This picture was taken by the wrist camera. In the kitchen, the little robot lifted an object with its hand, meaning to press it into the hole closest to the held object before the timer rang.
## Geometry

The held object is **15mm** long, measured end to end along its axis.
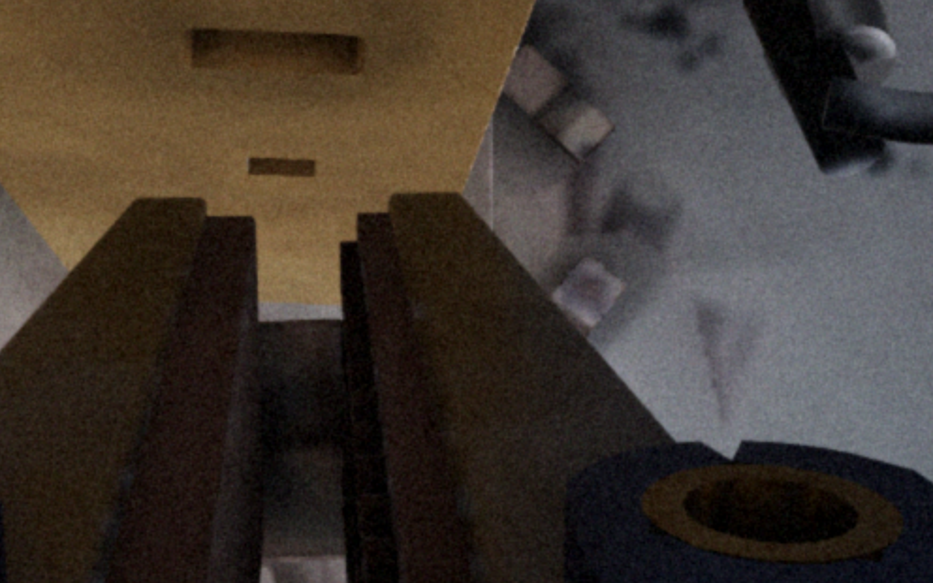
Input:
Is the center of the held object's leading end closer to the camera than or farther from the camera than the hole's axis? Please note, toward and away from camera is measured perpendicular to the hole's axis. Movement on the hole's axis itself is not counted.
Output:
farther
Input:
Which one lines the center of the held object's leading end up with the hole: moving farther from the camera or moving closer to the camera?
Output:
closer
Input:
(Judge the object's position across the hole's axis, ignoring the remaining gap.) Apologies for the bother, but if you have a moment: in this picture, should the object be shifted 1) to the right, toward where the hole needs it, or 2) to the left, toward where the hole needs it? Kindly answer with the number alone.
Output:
2
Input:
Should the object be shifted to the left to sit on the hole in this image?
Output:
Yes
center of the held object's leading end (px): [295, 322]
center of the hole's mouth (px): [272, 52]
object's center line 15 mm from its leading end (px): [304, 554]
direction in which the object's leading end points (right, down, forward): [-0.04, -0.99, 0.13]
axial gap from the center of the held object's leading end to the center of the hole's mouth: 0.0170 m
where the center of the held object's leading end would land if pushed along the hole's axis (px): [307, 67]
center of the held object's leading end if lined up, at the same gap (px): [259, 313]
